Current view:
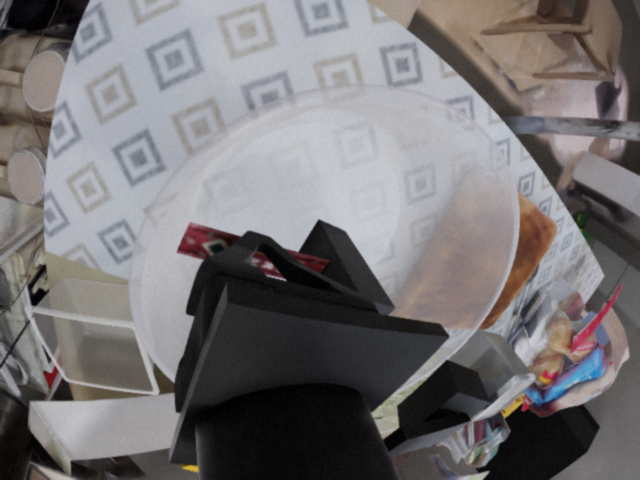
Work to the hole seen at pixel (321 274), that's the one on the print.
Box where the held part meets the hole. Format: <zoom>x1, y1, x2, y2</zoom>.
<zoom>160, 140, 370, 350</zoom>
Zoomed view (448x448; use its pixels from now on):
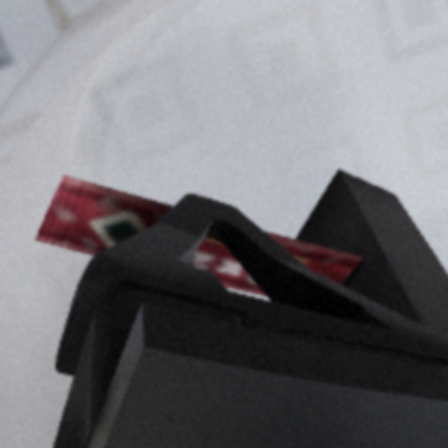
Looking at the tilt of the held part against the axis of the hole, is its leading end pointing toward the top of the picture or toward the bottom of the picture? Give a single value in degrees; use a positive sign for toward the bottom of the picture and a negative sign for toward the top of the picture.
-5.1
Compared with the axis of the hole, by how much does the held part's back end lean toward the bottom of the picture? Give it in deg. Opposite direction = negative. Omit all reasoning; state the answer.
5.1
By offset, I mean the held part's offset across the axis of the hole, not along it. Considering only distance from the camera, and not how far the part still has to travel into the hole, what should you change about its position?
Move it farther from the camera
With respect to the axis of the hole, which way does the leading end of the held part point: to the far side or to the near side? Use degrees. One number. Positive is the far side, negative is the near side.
1.7
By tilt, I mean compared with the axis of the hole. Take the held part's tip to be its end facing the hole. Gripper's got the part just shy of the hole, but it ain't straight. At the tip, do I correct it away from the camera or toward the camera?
Toward
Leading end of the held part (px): [340, 284]
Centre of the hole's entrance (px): [345, 286]
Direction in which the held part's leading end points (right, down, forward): [0.84, 0.25, 0.49]
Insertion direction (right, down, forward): [0.82, 0.34, 0.45]
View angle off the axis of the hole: 60.4 degrees
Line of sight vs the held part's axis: 59.3 degrees
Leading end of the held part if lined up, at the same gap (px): [324, 279]
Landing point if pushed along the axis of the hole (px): [361, 291]
